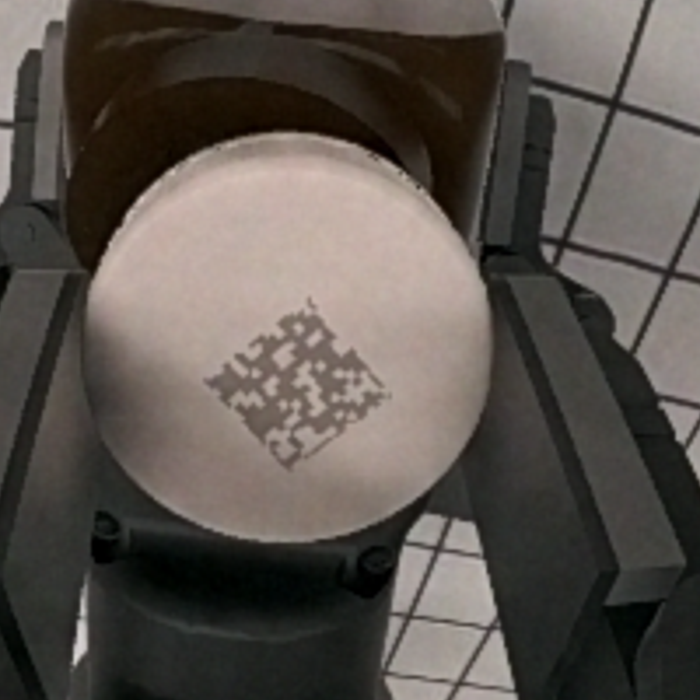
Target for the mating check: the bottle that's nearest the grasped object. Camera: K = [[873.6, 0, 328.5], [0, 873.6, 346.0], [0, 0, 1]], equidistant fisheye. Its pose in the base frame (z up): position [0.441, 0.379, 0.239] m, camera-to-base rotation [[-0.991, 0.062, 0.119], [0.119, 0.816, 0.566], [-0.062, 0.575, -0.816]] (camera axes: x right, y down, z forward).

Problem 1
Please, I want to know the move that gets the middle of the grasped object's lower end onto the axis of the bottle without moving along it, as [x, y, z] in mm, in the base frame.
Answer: [5.9, -0.6, 0.0]
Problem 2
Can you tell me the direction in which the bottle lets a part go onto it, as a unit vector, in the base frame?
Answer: [0.00, 0.00, -1.00]
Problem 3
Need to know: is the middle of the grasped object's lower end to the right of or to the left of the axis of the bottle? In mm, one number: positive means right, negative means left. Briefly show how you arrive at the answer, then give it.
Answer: Leading end at (285, 321), bottle at (238, 284)
Gap along the axis ≈ 7.1 mm
Pushed straight on, it lands at (291, 285)
Its miss has a component of 52.3 px right
Scale that way ≈ 9.14 px/mm
Offset = 52.3 / 9.14 = 5.7 mm
=> 5.7
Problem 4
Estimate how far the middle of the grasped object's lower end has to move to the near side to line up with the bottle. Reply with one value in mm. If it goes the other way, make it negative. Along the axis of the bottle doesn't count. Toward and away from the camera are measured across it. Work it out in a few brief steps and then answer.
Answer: Leading end at (285, 321), bottle at (238, 284)
Gap along the axis ≈ 7.1 mm
Pushed straight on, it lands at (291, 285)
Its miss has a component of 11.4 px to the near side
Scale that way ≈ 7.75 px/mm
Offset = 11.4 / 7.75 = 1.5 mm
=> -1.5
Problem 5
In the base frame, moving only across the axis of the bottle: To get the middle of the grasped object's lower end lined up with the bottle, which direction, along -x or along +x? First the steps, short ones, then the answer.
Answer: Move right ≈ -5.7 mm, along [-0.94, 0.35, 0.00]
Move to the far side ≈ 1.5 mm, along [0.35, 0.94, 0.00]
x: -5.7 × -0.94 + 1.5 × 0.35 = 5.9 mm
=> +x
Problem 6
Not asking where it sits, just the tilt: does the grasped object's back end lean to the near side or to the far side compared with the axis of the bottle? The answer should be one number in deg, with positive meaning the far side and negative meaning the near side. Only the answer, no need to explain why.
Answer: -16
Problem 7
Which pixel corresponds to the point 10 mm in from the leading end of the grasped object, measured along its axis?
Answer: (287, 356)
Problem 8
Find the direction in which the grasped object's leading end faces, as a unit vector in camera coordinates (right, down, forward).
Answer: [-0.07, -0.35, 0.93]
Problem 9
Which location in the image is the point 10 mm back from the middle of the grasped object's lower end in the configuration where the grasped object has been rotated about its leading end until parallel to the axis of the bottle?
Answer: (274, 380)
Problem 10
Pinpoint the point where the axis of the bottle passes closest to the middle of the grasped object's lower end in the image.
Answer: (228, 320)
